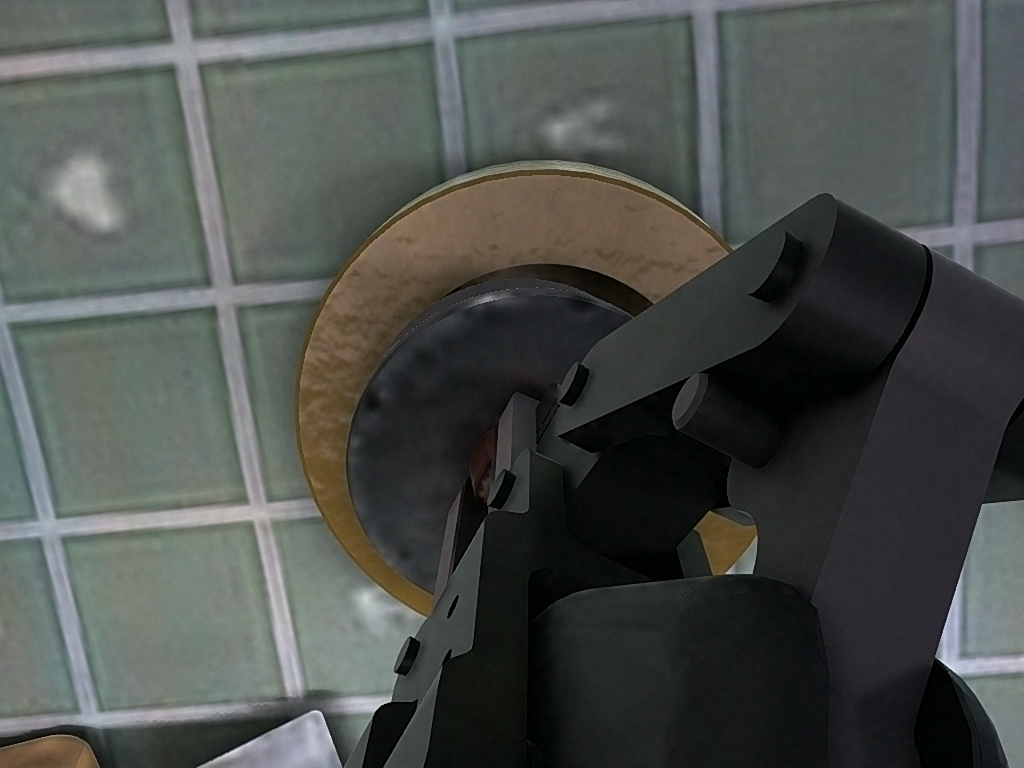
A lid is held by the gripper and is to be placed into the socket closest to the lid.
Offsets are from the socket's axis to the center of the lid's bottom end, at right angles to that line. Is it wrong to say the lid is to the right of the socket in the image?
Yes
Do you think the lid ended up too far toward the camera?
Yes
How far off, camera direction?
3 mm too close to the camera.
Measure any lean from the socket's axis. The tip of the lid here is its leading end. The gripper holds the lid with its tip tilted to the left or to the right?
The tip is tilted to the left.
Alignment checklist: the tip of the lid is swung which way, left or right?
left
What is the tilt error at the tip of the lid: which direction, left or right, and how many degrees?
Left, 9°
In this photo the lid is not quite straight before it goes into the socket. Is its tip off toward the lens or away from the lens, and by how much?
Toward the lens, 7°
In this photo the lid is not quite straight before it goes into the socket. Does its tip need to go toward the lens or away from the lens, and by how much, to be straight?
Away from the lens, 7°
